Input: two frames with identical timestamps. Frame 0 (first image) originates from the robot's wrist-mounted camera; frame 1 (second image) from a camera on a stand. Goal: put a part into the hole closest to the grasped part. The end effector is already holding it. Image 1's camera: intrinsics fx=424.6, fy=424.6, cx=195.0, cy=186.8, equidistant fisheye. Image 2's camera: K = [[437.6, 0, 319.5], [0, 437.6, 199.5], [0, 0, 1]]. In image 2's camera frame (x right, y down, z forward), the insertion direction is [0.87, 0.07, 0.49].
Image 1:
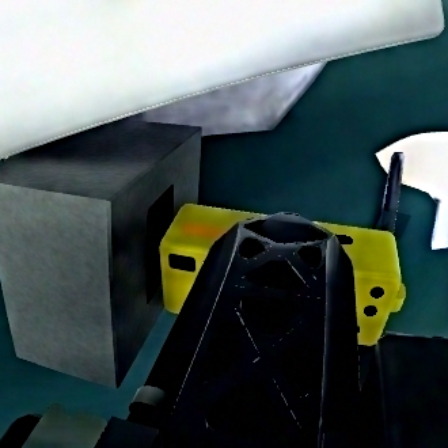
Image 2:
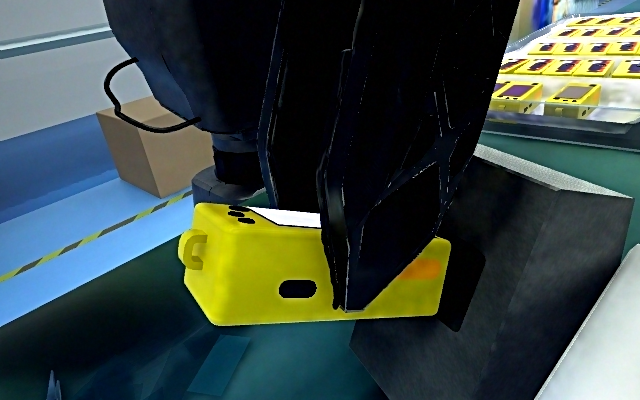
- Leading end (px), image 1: [172, 257]
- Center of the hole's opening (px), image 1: [160, 242]
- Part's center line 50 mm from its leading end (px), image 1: [349, 285]
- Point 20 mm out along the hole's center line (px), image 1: [231, 254]
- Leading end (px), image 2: [414, 264]
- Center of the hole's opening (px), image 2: [434, 269]
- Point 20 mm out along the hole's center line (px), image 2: [376, 270]
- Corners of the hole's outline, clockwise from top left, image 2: [415, 210], [488, 255], [456, 337], [393, 280]
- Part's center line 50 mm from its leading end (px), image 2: [248, 259]
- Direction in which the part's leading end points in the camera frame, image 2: [0.85, 0.10, 0.51]
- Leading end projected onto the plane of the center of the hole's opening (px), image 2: [423, 264]
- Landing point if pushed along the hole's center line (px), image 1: [161, 255]
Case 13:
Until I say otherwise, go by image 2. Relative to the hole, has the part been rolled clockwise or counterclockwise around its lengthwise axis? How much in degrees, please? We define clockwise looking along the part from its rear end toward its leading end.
Counterclockwise, 11°
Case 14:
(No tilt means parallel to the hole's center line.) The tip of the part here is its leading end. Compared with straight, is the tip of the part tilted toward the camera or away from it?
The tip is tilted 2° away from the camera.
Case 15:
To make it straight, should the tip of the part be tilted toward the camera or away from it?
The tip should be tilted 2° toward the camera.
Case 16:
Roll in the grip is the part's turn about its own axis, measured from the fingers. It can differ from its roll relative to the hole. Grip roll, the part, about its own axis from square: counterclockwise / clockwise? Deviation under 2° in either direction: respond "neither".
Counterclockwise
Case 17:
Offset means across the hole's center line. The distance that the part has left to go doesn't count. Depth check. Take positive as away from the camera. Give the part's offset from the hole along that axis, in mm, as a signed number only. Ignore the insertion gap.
+4.3
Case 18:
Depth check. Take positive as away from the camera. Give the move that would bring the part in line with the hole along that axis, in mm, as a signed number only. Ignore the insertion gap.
-4.3
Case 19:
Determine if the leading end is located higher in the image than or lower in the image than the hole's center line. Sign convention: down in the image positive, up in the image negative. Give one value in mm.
-1.4
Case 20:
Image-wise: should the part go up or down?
Down
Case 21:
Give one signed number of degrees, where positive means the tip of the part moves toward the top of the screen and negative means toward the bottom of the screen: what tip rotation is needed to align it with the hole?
2
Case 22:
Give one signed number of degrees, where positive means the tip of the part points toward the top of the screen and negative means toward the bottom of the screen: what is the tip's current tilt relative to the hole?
-2
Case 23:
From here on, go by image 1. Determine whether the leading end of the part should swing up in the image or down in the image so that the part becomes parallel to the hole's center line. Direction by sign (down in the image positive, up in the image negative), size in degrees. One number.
1
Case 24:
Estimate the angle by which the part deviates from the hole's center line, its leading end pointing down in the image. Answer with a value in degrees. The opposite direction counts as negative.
-1
